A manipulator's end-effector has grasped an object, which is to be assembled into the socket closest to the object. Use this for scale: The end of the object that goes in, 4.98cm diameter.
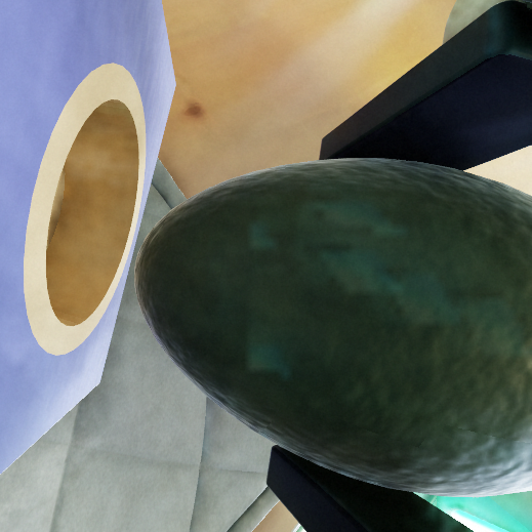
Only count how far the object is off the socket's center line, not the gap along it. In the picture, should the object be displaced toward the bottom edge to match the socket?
No
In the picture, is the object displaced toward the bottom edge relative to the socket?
Yes
